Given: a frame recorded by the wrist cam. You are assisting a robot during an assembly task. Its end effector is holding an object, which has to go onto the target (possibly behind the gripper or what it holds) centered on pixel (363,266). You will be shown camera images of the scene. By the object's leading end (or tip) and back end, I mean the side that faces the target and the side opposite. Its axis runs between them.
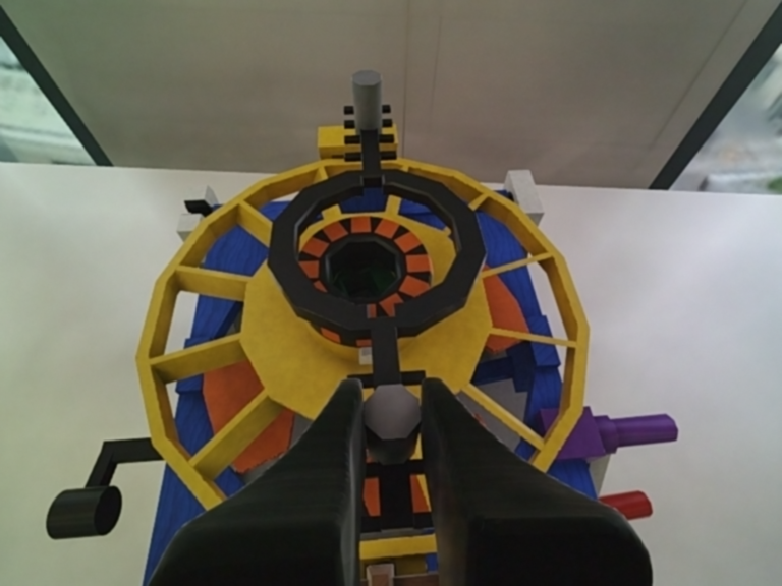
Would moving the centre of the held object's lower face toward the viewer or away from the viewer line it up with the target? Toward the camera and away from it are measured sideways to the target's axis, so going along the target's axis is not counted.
Away
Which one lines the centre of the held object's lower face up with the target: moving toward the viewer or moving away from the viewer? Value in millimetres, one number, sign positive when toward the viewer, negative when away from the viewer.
-1.9
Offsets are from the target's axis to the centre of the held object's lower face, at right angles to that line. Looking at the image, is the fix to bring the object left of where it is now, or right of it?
The fix is to bring it left.
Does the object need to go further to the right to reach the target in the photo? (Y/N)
N
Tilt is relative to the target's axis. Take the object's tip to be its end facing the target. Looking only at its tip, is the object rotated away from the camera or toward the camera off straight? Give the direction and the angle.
Toward the camera, 4°
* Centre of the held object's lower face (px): [377, 249]
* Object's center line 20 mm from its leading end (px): [376, 214]
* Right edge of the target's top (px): [431, 262]
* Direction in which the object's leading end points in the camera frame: [-0.01, 0.58, 0.81]
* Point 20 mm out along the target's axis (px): [360, 237]
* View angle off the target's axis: 36°
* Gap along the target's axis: 13.9 mm
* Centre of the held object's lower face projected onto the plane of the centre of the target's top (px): [377, 268]
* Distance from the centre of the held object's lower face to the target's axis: 6.8 mm
